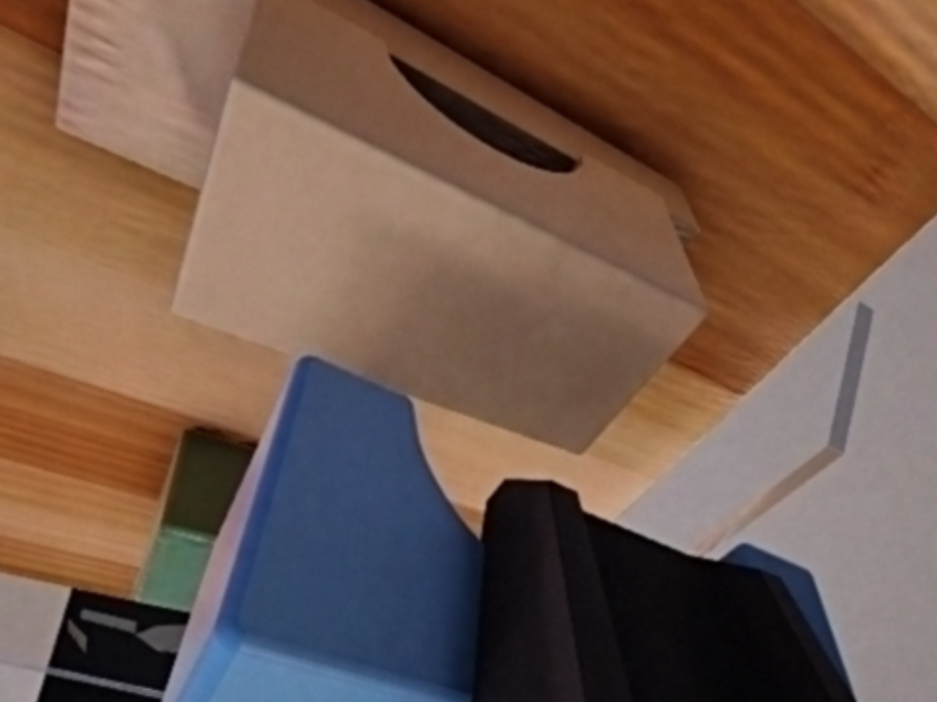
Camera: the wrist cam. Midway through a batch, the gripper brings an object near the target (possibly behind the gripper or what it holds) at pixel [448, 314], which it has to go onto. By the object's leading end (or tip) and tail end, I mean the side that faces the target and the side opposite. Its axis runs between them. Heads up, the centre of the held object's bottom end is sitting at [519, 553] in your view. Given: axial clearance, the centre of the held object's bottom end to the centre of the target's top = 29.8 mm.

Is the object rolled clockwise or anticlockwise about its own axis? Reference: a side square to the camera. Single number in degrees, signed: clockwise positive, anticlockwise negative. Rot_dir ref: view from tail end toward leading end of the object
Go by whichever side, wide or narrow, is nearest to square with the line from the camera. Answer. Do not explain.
32
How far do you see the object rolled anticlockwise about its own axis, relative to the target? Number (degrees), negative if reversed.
0
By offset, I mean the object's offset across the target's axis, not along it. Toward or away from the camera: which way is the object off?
Away from the camera
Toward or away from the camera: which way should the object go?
Toward the camera
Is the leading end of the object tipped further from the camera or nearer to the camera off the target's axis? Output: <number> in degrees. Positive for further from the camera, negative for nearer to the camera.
3
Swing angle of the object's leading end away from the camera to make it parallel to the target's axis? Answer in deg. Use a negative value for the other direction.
-3
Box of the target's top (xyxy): [164, 70, 715, 461]
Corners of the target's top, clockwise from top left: [226, 70], [715, 312], [582, 461], [164, 316]
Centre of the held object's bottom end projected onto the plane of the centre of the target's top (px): [496, 377]
